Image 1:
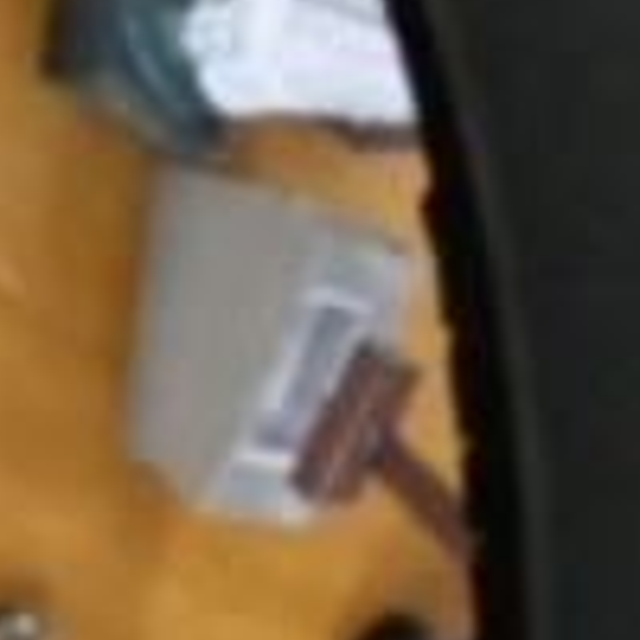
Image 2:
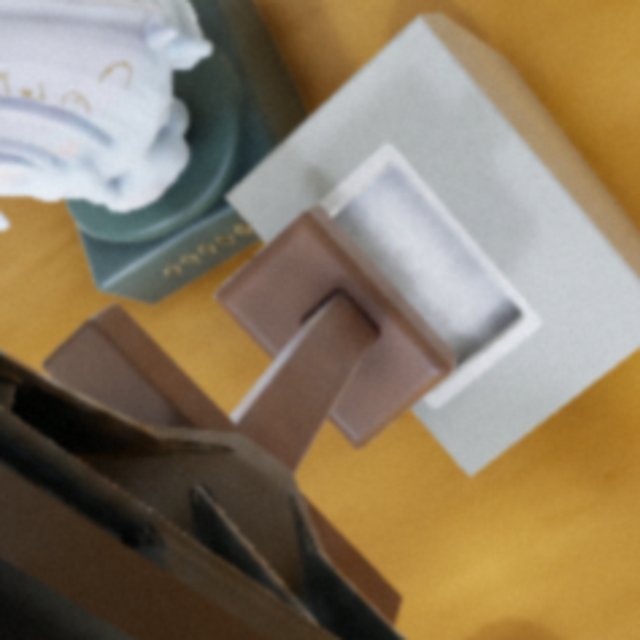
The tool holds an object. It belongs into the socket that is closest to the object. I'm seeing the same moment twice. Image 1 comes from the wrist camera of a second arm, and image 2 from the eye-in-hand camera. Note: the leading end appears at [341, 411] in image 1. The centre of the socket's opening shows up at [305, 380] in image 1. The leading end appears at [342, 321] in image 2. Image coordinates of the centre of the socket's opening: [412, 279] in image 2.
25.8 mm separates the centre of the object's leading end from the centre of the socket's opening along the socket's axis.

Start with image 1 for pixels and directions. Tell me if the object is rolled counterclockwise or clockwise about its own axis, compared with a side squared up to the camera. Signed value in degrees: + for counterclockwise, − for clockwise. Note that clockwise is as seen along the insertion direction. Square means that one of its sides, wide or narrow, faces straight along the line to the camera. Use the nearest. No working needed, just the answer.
+16
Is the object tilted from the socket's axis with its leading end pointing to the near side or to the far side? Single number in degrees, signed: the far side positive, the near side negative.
-4
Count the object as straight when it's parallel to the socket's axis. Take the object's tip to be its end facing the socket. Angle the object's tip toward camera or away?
away
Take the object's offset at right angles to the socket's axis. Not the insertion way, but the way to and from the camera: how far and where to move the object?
13.6 mm farther from the camera
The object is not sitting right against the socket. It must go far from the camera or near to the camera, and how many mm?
Far from the camera, by 13.6 mm.
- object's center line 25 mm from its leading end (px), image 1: [391, 461]
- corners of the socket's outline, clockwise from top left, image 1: [313, 299], [362, 312], [296, 457], [246, 449]
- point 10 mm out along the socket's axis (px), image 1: [324, 397]
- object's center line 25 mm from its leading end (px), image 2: [322, 346]
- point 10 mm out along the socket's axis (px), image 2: [403, 287]
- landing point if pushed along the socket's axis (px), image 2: [368, 298]
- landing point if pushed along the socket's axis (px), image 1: [291, 366]
